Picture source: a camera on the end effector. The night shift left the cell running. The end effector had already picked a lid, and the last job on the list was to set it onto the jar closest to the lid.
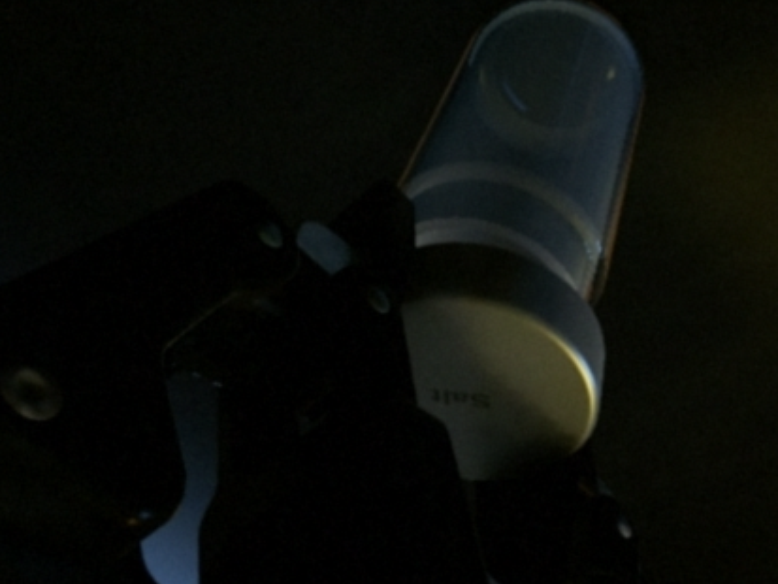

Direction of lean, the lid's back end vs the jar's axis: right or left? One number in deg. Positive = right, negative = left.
3.2

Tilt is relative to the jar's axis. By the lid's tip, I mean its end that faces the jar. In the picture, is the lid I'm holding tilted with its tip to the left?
Yes

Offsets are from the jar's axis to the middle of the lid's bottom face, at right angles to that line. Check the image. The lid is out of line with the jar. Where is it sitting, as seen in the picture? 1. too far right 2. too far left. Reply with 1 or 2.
1

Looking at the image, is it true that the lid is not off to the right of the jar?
No

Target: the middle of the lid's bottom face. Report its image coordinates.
x=474, y=342

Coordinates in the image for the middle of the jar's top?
x=488, y=266

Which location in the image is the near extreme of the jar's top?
x=517, y=179

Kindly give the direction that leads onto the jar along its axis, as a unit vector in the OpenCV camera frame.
[0.24, -0.67, 0.71]

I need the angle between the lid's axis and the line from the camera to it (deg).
45.1

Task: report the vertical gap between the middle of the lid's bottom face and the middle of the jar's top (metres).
0.0197

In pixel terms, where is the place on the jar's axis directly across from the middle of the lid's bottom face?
x=463, y=338

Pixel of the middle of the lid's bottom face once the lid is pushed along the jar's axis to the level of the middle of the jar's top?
x=499, y=270
